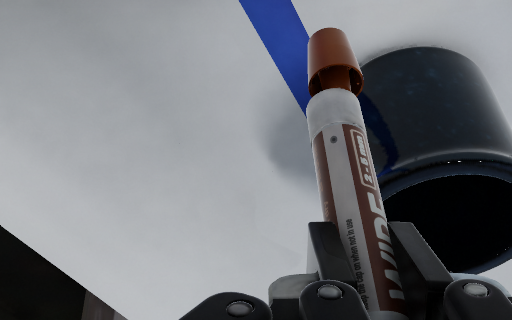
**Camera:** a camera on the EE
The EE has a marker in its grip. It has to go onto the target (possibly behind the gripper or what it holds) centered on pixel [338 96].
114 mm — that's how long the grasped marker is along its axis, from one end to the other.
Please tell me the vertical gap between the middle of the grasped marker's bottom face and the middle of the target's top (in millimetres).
0.5 mm
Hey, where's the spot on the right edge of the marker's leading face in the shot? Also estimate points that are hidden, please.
x=359, y=103
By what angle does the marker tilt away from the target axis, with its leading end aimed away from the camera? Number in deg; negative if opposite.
1
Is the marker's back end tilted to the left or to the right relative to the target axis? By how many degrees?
0°
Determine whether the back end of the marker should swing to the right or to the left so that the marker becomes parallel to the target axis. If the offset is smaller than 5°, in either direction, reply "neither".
neither
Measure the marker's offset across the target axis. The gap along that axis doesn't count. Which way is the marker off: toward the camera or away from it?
Away from the camera, 4.2 mm.
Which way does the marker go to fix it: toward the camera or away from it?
Toward the camera, 4.2 mm.
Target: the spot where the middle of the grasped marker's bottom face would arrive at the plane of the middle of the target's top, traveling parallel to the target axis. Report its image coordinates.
x=332, y=107
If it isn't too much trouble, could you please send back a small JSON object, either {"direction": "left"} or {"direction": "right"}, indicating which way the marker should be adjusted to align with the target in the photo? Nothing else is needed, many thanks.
{"direction": "right"}
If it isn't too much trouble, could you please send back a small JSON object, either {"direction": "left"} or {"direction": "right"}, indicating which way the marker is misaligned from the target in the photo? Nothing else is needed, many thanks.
{"direction": "left"}
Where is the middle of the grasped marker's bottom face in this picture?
x=332, y=108
